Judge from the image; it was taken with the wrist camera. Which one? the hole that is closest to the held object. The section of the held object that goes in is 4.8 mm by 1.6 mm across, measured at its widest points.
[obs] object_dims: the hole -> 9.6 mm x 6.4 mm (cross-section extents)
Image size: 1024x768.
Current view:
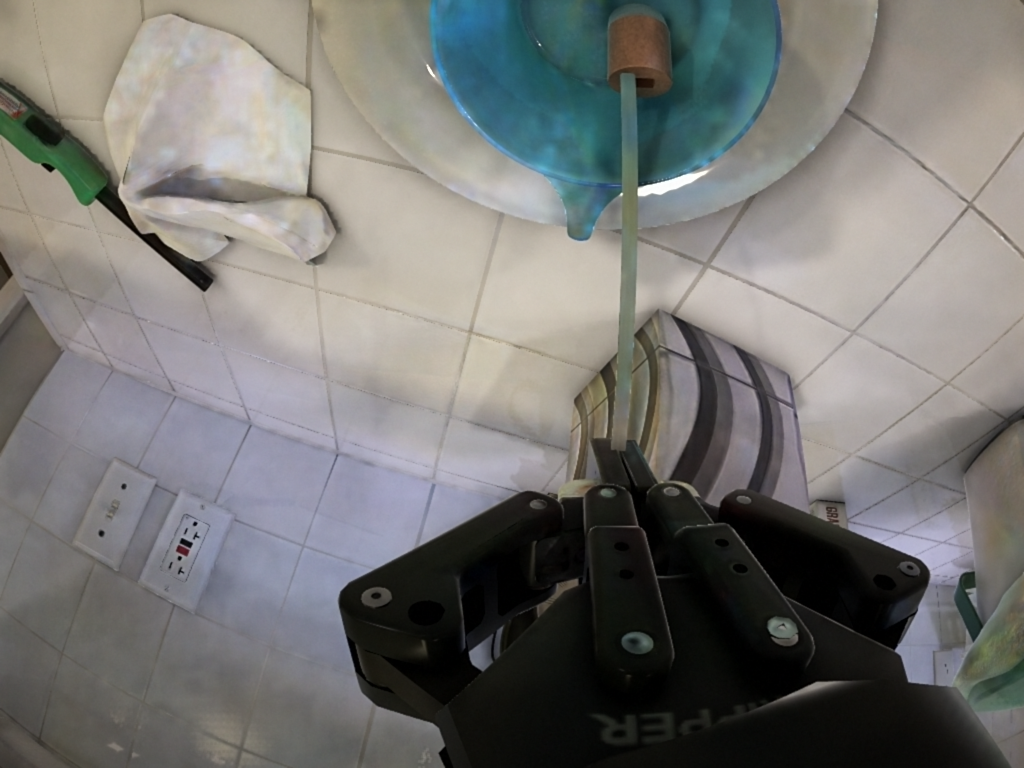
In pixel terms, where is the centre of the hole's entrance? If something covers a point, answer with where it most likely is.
(640, 82)
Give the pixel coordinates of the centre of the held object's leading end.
(627, 73)
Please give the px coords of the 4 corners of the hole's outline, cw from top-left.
(625, 77), (654, 78), (654, 88), (625, 87)
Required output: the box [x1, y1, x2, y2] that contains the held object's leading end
[620, 72, 635, 75]
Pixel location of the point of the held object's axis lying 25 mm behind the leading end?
(629, 146)
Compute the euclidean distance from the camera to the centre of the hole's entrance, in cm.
17.3 cm
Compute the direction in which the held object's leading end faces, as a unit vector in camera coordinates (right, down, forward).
[0.02, -0.98, -0.20]
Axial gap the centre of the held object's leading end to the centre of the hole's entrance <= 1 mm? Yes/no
Yes
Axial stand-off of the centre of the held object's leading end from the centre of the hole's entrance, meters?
0.001 m
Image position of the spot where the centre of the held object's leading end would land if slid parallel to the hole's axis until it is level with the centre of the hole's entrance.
(627, 72)
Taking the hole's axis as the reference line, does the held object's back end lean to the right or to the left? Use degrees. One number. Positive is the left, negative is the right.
-1
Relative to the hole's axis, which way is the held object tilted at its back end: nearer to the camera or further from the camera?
Further
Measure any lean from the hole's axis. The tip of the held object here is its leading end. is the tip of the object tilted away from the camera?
no
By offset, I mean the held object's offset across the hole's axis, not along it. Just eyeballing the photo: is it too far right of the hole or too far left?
It's too far left.
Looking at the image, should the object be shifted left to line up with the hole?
No
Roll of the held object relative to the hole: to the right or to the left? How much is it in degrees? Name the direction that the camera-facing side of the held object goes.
Unclear from this view: probably between 3 degrees left and 28 degrees right. A closer look or another angle would help.
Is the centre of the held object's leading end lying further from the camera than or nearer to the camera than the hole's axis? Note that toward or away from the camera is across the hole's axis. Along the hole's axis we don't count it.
Nearer
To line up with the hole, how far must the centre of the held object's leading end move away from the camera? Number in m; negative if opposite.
+0.007
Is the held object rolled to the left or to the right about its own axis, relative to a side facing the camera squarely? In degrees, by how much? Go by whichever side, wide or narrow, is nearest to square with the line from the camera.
Unclear from this view: somewhere between 4 degrees left and 27 degrees right. A closer look or another angle would help.
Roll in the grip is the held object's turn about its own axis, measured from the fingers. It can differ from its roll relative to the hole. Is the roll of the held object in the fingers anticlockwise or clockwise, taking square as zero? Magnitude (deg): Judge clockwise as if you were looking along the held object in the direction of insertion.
Hard to tell from this view: probably between 16 degrees clockwise and 15 degrees anticlockwise. I'd look again from closer, or from another side.
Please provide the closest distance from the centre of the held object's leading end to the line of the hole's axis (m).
0.008
